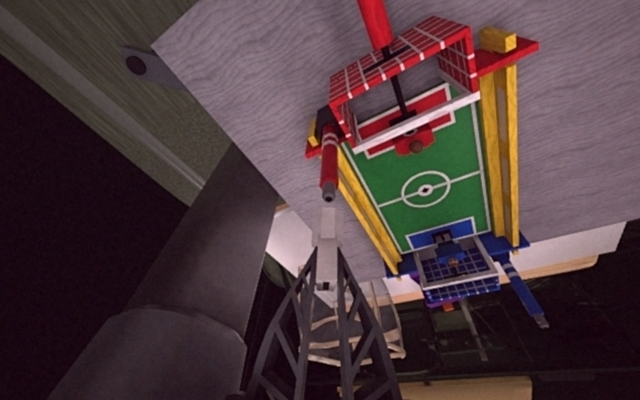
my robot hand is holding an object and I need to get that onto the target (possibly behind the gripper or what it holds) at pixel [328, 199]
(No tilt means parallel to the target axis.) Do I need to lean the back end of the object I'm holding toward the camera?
Yes.

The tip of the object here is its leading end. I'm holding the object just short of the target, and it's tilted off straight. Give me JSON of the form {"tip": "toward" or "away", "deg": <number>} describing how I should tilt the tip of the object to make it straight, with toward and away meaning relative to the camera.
{"tip": "away", "deg": 14}

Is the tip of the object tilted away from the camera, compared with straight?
No

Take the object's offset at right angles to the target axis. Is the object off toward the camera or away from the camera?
toward the camera
